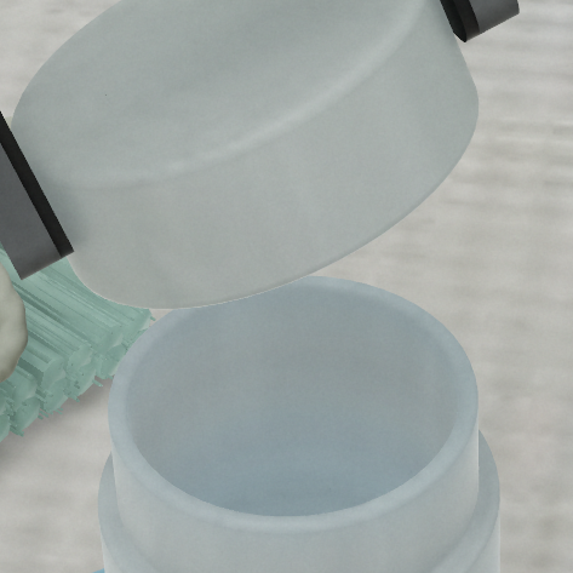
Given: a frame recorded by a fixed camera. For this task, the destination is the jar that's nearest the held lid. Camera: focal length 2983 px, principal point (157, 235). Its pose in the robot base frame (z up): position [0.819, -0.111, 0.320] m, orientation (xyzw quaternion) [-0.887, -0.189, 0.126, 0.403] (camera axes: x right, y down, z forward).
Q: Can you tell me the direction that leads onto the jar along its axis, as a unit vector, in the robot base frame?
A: [0.00, 0.00, -1.00]
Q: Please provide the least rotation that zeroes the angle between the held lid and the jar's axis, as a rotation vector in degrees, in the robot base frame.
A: [0, 21, 0]
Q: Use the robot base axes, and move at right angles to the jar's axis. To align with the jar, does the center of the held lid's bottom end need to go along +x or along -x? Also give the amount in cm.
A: +x, 0.06 cm
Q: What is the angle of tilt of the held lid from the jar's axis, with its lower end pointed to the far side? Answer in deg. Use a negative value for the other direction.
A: -10
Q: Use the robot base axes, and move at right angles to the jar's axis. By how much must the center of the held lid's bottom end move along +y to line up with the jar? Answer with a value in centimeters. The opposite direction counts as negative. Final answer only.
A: 0.03
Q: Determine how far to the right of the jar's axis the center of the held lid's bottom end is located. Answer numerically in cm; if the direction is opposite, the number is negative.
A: -0.07
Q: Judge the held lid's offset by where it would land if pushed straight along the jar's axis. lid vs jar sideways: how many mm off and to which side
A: 0.7 mm, left
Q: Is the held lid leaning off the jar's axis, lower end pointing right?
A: yes
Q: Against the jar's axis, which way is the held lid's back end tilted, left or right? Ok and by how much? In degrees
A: left, 19°
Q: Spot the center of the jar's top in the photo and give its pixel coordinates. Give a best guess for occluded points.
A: (292, 394)
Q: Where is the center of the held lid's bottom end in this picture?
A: (273, 177)
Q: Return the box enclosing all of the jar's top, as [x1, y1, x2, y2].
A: [106, 271, 480, 527]
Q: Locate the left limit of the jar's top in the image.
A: (105, 404)
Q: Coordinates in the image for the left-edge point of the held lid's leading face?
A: (71, 251)
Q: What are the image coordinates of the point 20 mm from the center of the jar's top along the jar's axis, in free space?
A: (284, 270)
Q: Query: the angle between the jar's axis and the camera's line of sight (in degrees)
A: 47°
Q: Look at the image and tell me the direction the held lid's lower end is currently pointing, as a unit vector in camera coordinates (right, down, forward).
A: [0.39, 0.80, 0.46]
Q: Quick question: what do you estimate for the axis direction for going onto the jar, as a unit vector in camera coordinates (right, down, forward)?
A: [0.07, 0.76, 0.64]
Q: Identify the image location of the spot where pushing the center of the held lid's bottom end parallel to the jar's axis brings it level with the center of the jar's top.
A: (286, 394)
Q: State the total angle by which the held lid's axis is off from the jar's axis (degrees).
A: 21°
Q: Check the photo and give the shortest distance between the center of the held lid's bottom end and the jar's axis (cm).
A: 0.07 cm
